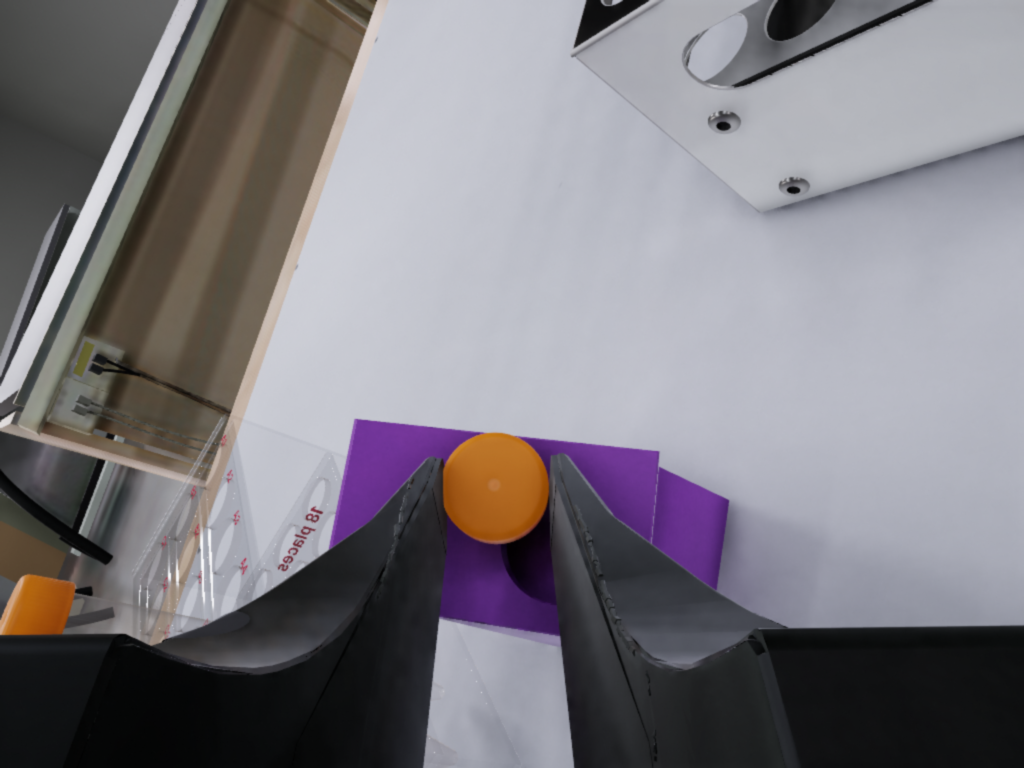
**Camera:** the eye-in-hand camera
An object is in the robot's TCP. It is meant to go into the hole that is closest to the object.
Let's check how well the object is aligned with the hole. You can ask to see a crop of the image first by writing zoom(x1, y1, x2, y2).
zoom(320, 320, 660, 660)
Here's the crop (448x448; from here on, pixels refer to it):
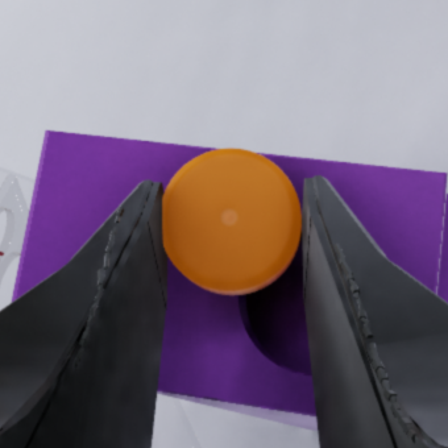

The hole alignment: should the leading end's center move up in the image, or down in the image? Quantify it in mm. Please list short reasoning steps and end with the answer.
Leading end at (233, 225), hole at (314, 294)
Gap along the axis ≈ 3.1 mm
Pushed straight in, it lands at (236, 228)
Its miss has a component of 67.5 px up in the image
Scale that way ≈ 6.52 px/mm
Offset = 67.5 / 6.52 = 10.4 mm
=> 10.4 mm down

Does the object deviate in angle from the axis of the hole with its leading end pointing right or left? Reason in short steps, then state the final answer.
Leading end at (233, 225)
10 mm back along its center line: (229, 218)
If it were straight, that would be at (219, 216)
The difference has a component of 9.8 px right
At about 6.76 px/mm, that's 9.8 / 6.76 = 1.4 mm
Its tail end leans asin(1.4 / 10) = 8° that way, so its leading end points left
=> left

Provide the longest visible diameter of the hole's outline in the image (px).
159

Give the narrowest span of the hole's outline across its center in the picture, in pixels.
154

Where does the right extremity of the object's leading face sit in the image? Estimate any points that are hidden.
(301, 225)

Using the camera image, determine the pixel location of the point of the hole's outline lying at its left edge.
(238, 295)

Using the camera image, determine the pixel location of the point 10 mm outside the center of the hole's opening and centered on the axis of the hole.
(306, 289)

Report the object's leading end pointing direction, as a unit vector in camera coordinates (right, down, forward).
[0.03, 0.25, 0.97]

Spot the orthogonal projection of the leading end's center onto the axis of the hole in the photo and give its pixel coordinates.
(312, 293)

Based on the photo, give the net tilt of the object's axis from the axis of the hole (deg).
8
